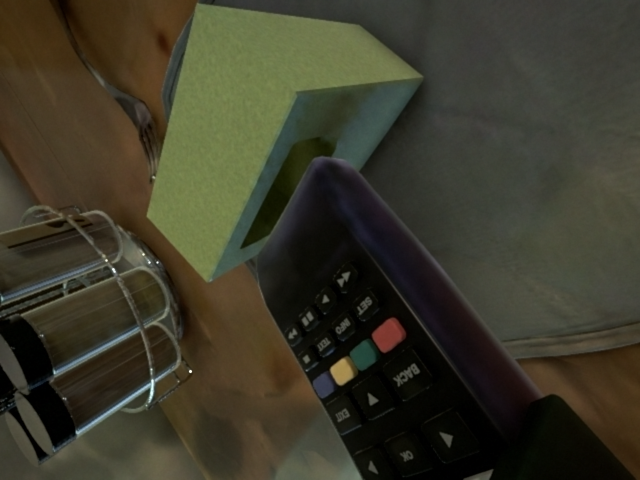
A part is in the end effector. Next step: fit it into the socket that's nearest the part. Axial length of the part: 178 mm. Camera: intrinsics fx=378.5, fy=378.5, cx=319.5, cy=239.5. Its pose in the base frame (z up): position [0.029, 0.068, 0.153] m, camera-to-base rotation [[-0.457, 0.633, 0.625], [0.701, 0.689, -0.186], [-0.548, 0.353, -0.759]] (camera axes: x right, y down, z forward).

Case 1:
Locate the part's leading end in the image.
(297, 207)
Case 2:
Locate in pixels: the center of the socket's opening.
(291, 191)
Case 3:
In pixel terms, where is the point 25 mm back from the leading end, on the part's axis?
(343, 274)
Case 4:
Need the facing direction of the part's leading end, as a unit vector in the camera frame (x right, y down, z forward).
[-0.52, -0.77, 0.37]
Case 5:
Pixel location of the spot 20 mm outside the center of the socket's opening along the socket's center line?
(336, 235)
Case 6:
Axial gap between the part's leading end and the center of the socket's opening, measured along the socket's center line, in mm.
6.4 mm
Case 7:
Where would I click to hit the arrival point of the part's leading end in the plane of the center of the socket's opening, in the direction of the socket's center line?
(283, 193)
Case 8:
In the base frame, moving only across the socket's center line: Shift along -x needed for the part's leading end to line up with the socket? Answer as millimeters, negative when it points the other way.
-1.2
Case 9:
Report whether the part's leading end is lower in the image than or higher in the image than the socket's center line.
lower
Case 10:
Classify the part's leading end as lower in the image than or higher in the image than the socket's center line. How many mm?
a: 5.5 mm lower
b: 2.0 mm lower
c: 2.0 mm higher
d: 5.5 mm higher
b
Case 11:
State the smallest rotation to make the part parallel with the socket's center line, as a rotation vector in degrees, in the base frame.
[-16, 0, 1]
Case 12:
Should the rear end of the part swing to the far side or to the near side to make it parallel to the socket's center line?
far side
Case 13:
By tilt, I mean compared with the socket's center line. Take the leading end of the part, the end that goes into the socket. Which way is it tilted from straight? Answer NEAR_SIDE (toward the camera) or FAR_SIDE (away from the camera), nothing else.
FAR_SIDE
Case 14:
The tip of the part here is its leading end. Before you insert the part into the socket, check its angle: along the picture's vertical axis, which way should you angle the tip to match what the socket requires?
Down
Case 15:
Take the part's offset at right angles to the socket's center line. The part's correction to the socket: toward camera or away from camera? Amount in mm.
Away from camera, 4.6 mm.
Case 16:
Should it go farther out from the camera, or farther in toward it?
Farther out from the camera, 4.6 mm.
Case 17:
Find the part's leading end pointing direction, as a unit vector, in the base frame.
[-0.02, -0.96, -0.27]
